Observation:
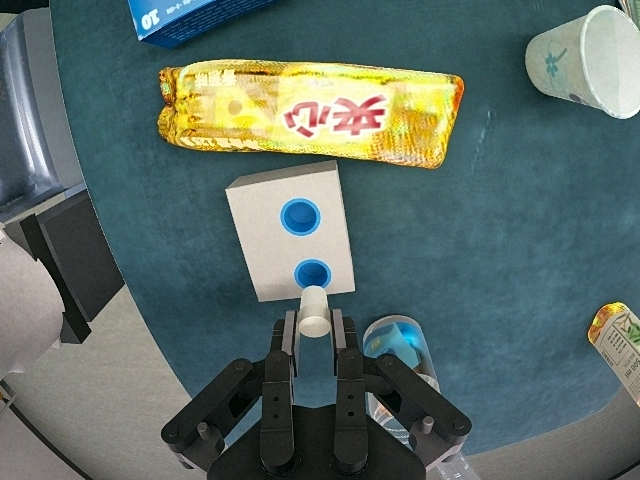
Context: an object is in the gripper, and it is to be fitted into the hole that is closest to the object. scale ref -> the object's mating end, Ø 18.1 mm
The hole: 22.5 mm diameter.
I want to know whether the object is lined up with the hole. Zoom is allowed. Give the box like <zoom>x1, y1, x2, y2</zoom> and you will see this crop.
<zoom>270, 250, 370, 350</zoom>
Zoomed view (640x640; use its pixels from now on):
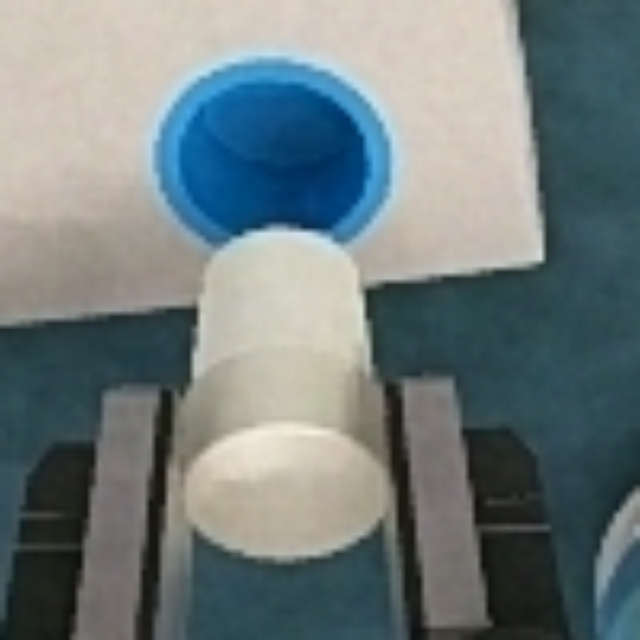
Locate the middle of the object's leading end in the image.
[281, 279]
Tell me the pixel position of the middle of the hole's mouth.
[273, 163]
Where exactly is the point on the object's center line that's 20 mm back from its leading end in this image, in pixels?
[283, 421]
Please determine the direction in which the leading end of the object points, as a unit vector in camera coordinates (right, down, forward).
[-0.03, -0.58, 0.81]
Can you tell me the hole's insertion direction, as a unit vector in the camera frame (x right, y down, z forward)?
[0.04, -0.43, 0.90]
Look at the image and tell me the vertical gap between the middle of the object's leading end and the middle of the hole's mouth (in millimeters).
26
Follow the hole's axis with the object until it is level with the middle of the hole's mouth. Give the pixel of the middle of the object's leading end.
[294, 151]
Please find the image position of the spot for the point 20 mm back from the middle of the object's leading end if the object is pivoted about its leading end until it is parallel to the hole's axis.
[269, 395]
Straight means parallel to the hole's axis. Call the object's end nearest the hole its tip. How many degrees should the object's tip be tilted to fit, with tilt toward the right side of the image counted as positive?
5°
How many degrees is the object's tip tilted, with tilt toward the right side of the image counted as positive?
-5°
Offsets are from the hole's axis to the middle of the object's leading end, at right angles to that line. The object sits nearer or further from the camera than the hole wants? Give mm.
Nearer, 2 mm.
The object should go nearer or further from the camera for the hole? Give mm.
Further, 2 mm.
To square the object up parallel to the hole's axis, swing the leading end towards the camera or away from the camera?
away
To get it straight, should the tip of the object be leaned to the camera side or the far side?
Lean it 10° to the far side.
